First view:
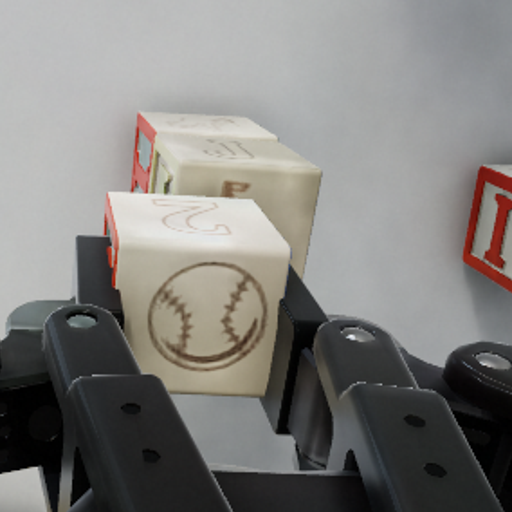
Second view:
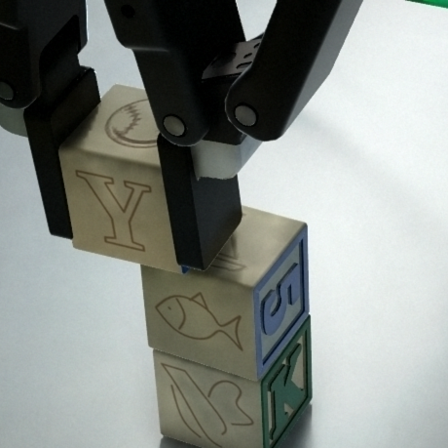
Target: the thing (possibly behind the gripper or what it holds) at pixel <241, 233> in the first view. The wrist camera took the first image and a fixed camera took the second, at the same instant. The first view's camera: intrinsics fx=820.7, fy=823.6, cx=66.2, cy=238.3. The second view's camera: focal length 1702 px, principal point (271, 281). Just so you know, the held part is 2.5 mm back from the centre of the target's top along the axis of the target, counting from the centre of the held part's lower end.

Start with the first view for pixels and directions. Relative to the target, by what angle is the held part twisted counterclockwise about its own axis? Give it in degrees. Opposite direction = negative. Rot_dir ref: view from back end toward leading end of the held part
1
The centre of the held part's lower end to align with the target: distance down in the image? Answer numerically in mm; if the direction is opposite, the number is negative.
-5.1
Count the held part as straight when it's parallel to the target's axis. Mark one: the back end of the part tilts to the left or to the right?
left
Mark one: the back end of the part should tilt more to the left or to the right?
right
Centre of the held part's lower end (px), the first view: (172, 261)
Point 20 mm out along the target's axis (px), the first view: (269, 265)
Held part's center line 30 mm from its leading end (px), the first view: (195, 323)
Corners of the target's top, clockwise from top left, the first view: (178, 159), (324, 169), (300, 302), (161, 294)
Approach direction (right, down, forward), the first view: [-0.07, -0.31, 0.95]
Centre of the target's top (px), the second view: (224, 237)
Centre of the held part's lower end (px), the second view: (157, 228)
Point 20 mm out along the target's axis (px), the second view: (220, 169)
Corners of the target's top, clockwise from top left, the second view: (197, 189), (309, 220), (252, 289), (137, 255)
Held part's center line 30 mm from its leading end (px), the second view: (141, 124)
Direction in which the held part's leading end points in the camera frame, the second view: [0.09, 0.78, 0.62]
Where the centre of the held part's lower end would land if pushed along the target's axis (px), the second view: (158, 236)
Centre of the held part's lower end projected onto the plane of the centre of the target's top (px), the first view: (169, 257)
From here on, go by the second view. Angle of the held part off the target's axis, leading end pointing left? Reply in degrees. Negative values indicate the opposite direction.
-3
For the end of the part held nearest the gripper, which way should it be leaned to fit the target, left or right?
right
